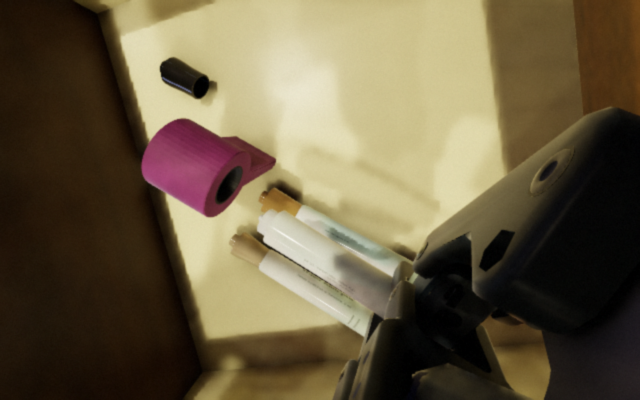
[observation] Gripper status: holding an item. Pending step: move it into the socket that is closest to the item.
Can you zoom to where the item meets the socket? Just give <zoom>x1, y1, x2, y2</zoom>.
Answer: <zoom>120, 130, 340, 350</zoom>
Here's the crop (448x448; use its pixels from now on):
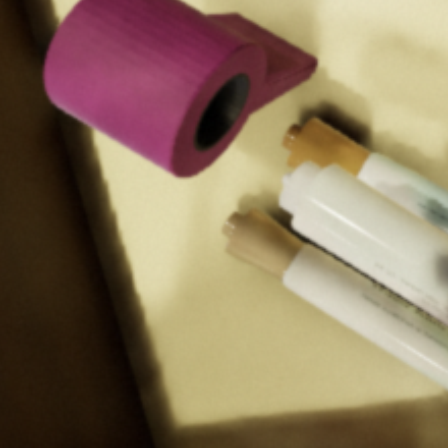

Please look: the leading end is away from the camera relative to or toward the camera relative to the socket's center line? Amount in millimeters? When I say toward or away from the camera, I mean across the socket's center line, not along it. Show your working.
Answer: Leading end at (283,176), socket at (223,112)
Gap along the axis ≈ 19.8 mm
Pushed straight in, it lands at (215,136)
Its miss has a component of 6.5 px away from the camera
Scale that way ≈ 1.48 px/mm
Offset = 6.5 / 1.48 = 4.4 mm
Answer: Away, 4.4 mm

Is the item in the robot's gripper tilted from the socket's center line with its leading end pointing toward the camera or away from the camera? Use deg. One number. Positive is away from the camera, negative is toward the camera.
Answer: 9

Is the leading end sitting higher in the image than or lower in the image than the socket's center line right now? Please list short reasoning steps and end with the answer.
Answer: Leading end at (283,176), socket at (223,112)
Gap along the axis ≈ 19.8 mm
Pushed straight in, it lands at (215,136)
Its miss has a component of 24.5 px down in the image
Scale that way ≈ 4.13 px/mm
Offset = 24.5 / 4.13 = 5.9 mm
Answer: Lower
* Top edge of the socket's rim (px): (245,78)
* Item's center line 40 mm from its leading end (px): (422,263)
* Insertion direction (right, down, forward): [-0.87, -0.49, 0.06]
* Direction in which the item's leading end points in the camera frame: [-0.85, -0.49, 0.22]
